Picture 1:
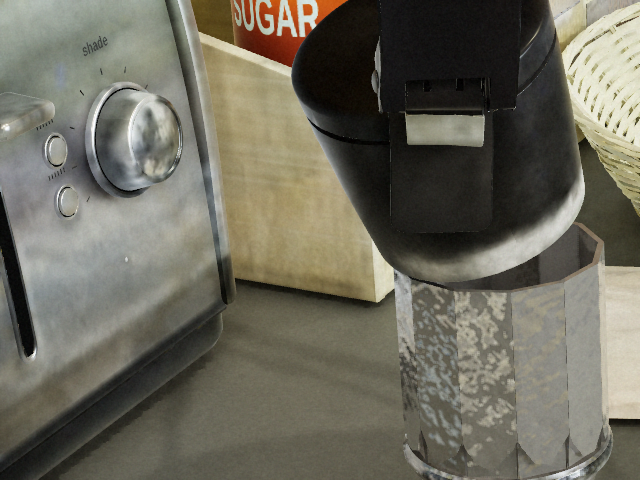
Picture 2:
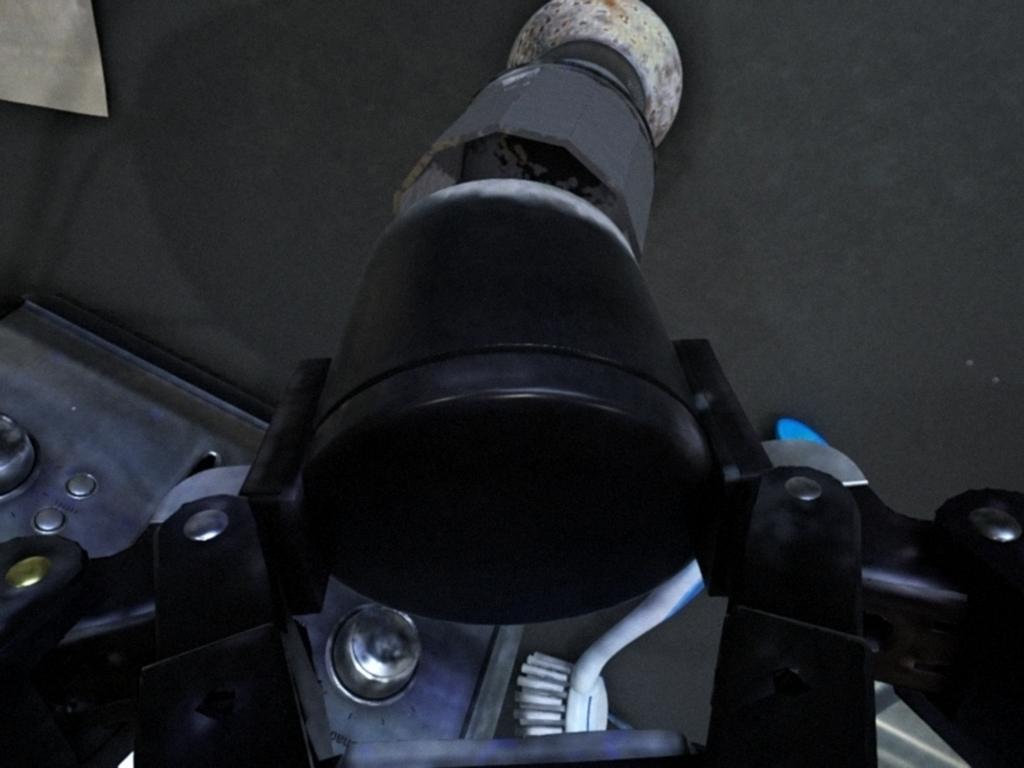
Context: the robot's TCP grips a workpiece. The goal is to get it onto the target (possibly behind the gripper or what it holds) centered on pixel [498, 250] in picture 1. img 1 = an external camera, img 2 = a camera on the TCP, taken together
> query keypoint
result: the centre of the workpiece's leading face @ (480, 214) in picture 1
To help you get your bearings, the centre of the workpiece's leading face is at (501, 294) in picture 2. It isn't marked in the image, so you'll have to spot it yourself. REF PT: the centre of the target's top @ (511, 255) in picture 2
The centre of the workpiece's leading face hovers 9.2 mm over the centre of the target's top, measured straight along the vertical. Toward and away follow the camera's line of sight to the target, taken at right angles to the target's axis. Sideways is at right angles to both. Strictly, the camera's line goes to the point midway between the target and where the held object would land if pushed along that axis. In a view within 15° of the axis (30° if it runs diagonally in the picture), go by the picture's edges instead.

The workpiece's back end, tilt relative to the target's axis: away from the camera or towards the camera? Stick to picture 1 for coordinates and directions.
Towards
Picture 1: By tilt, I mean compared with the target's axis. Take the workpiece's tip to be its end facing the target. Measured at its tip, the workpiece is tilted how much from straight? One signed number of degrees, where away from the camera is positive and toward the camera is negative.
+13°
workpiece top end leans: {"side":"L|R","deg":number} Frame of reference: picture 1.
{"side":"L","deg":14}
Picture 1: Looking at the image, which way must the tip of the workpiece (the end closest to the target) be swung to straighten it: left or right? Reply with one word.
left
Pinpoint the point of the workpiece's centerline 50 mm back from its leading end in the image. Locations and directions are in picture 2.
(505, 528)
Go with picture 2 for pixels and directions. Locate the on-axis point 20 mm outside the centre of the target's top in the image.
(486, 303)
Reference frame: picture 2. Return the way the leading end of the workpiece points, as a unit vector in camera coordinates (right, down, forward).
[-0.02, -0.74, 0.68]
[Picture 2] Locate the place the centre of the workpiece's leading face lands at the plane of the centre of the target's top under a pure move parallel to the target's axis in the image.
(511, 272)
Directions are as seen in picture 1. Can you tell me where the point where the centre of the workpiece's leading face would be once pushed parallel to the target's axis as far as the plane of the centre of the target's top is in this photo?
(482, 251)
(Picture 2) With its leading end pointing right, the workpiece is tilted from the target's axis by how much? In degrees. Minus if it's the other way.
-17
